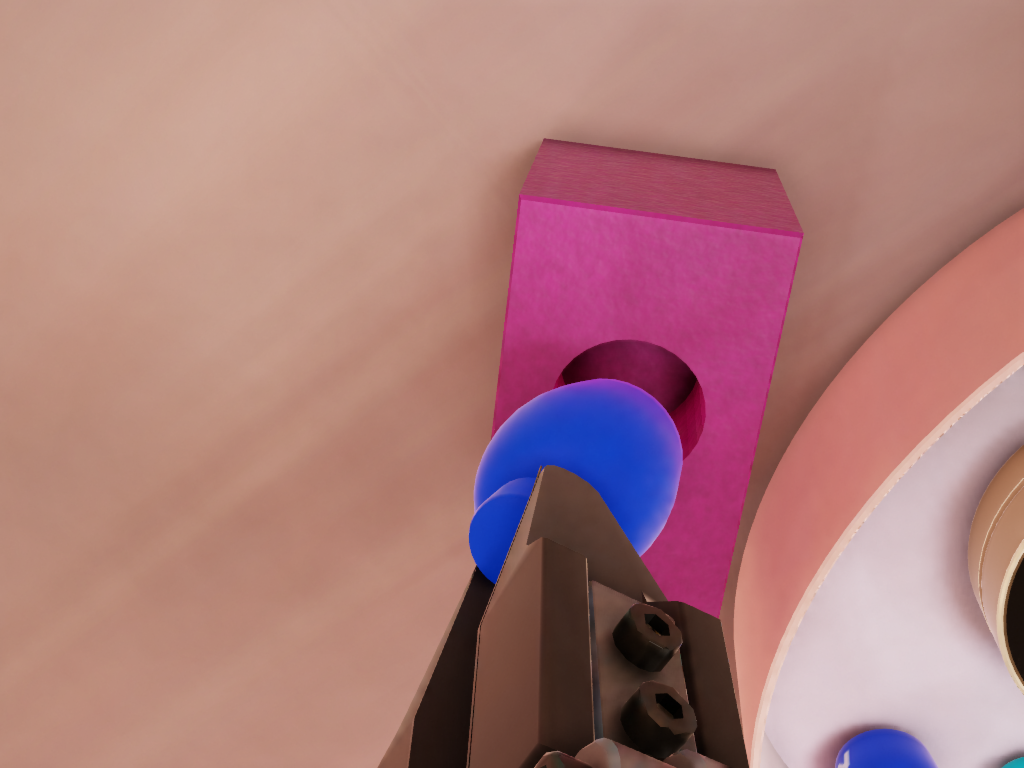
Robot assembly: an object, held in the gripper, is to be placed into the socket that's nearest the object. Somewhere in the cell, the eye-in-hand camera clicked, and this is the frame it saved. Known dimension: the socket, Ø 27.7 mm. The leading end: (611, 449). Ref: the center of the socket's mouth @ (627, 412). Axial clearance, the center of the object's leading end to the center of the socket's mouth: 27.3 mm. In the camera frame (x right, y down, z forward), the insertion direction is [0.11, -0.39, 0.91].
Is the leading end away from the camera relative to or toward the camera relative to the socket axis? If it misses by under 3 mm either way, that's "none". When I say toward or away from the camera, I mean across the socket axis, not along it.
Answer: Toward
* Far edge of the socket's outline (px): (622, 480)
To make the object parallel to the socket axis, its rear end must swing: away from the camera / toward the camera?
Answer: Away
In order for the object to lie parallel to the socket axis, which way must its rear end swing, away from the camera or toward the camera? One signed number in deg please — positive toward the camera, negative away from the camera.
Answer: -8
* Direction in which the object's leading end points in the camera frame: [0.37, -0.24, 0.90]
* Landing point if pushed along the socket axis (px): (616, 380)
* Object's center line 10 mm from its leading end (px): (591, 469)
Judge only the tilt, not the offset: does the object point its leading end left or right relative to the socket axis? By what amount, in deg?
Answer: Right, 15°
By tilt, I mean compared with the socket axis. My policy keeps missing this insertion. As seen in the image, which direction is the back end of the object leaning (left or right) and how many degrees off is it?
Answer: Left, 15 degrees
